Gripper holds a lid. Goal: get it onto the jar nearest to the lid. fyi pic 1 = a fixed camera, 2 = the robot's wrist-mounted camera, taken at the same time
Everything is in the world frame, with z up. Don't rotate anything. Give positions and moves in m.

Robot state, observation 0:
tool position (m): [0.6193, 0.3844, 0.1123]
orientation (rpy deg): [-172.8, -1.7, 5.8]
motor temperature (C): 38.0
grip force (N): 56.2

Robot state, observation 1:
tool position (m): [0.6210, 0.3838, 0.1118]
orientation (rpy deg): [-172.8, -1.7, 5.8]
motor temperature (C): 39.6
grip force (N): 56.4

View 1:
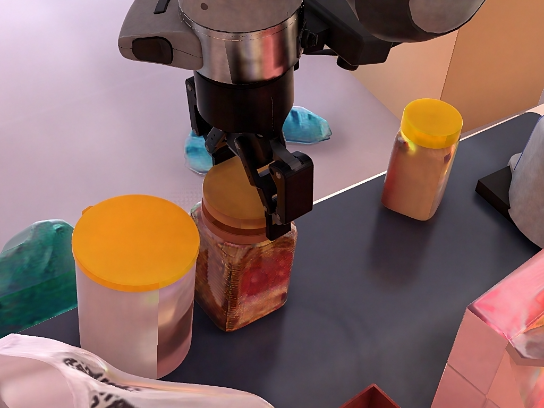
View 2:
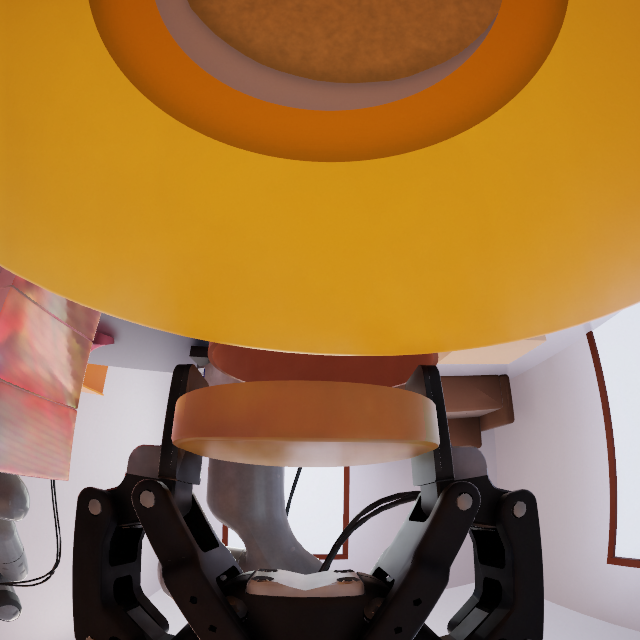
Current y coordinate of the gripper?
0.3838 m

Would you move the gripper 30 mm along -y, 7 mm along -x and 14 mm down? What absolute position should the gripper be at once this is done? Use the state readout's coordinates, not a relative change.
[0.6140, 0.3538, 0.0978]
